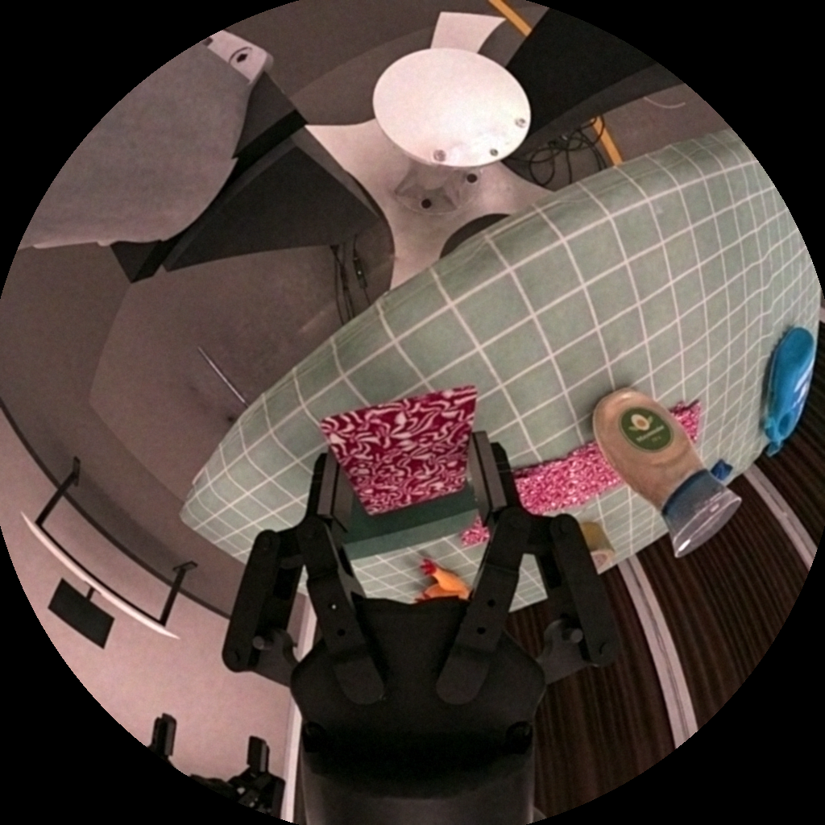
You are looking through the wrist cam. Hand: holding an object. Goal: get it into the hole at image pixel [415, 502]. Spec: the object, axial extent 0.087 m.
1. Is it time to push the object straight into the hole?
No. Move the object 1 mm to the left and 16 mm further from the camera. Then push it straight in.
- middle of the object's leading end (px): (416, 502)
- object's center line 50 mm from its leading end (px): (408, 458)
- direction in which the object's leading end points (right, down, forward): [0.08, 0.64, 0.76]
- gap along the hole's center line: 35 mm
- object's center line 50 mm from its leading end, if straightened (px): (410, 455)
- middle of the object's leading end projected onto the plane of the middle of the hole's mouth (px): (419, 523)
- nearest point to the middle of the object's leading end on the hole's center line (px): (412, 478)
